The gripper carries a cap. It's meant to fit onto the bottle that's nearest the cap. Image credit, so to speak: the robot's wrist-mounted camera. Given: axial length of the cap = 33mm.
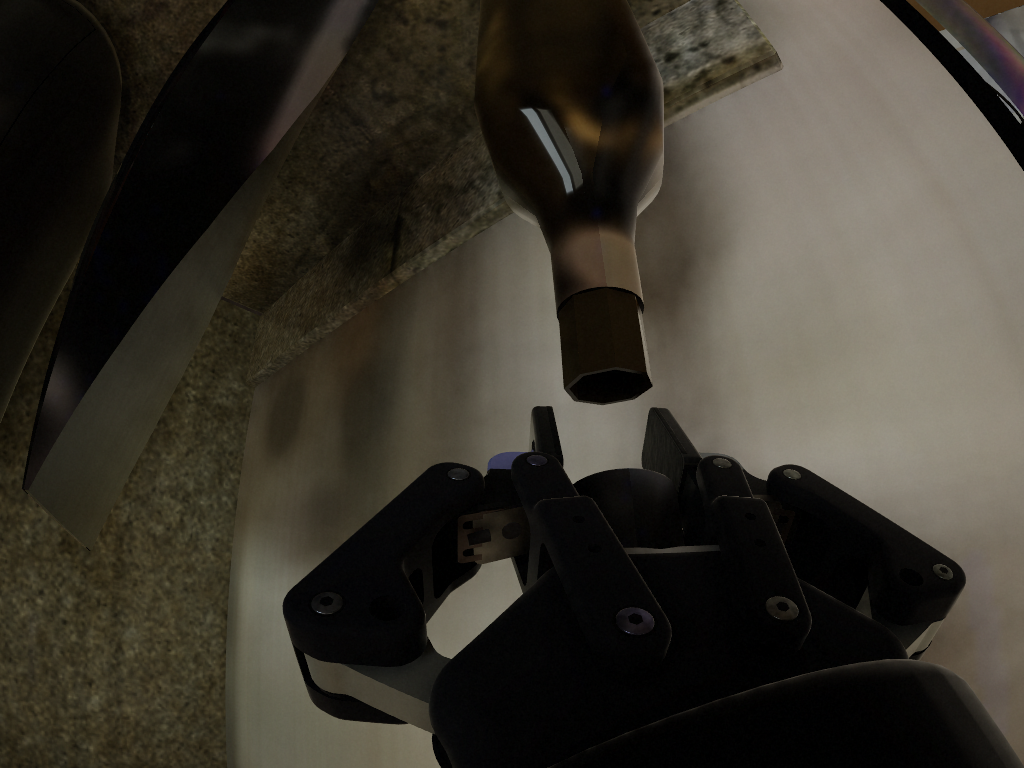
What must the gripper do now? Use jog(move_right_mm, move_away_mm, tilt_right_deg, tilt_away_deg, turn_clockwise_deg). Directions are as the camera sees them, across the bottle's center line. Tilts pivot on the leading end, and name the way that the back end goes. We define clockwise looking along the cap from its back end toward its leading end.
jog(-0.1, -3.7, -1, 14, 0)
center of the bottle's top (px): (609, 387)
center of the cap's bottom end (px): (619, 493)
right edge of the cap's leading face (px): (675, 487)
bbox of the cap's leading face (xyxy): [562, 465, 675, 517]
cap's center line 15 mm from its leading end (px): (623, 545)
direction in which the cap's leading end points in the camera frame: [0.02, -0.78, 0.63]
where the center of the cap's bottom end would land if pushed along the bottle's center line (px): (610, 392)
